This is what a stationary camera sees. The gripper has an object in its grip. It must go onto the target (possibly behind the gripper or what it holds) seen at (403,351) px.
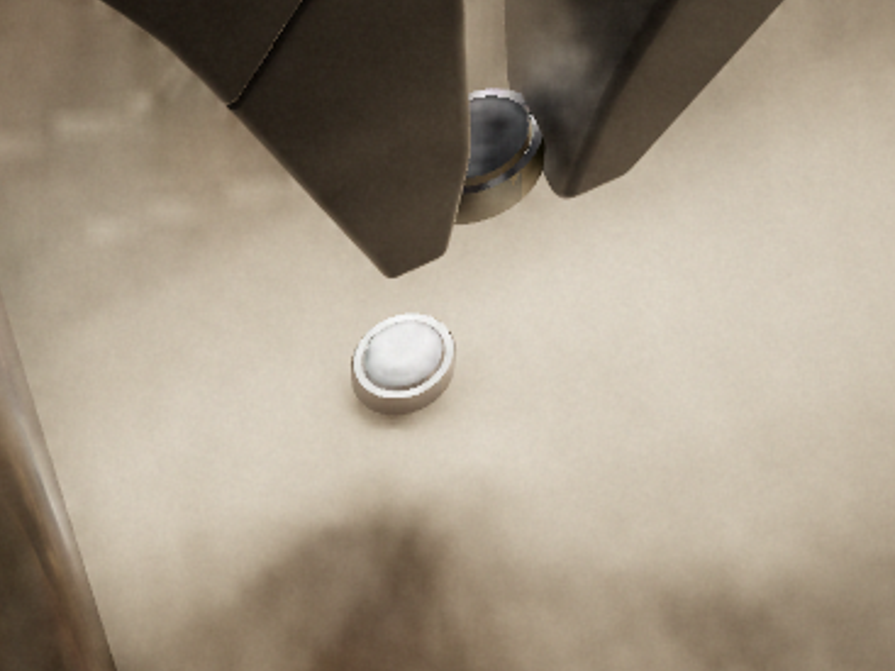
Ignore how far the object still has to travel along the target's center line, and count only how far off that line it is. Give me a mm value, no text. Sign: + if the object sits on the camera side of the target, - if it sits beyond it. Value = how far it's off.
0.7
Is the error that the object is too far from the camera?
No
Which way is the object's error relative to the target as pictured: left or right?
Right
